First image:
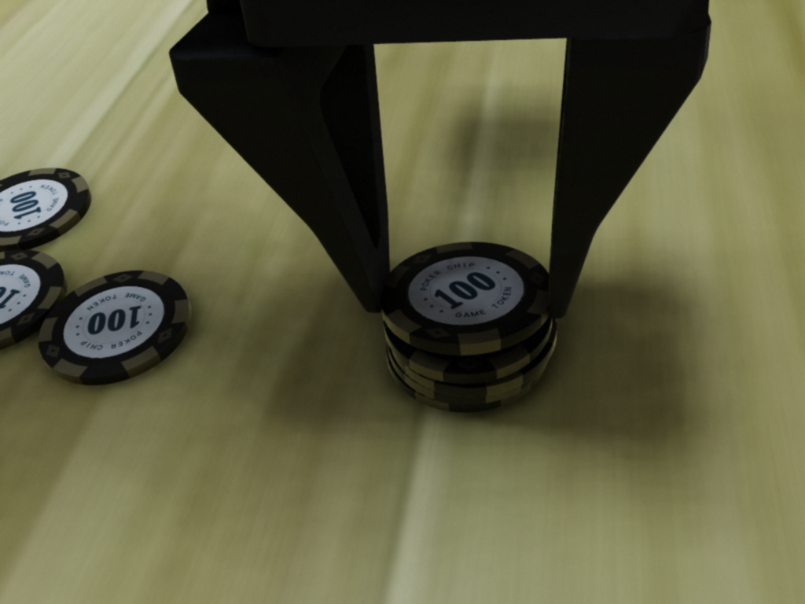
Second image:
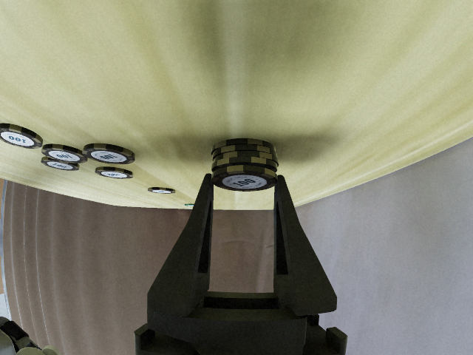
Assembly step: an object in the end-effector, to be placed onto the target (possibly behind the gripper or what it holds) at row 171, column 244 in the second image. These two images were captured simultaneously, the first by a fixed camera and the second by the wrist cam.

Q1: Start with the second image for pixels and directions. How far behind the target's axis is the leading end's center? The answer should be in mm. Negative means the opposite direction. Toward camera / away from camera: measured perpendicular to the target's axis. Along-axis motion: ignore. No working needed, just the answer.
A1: 0.2
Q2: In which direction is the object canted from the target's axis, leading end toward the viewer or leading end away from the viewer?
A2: away
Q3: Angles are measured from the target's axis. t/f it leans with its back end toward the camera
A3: true
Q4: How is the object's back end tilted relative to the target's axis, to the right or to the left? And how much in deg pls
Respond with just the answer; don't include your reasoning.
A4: 1 degree left
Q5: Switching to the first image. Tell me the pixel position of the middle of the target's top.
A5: (466, 310)
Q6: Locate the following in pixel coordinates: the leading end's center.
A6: (466, 299)
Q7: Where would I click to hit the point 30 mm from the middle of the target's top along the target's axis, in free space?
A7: (460, 210)
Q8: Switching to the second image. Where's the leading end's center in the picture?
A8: (244, 177)
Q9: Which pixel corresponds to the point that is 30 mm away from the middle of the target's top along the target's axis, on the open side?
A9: (244, 221)
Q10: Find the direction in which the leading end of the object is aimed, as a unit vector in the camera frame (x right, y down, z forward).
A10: [0.03, -0.94, 0.33]
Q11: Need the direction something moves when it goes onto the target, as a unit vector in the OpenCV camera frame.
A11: [0.01, -0.98, 0.21]
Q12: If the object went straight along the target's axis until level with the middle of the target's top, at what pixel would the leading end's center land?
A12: (244, 171)
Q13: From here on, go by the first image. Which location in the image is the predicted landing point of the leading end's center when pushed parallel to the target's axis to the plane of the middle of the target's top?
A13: (466, 311)
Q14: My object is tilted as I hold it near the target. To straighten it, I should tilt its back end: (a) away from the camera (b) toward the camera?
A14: b
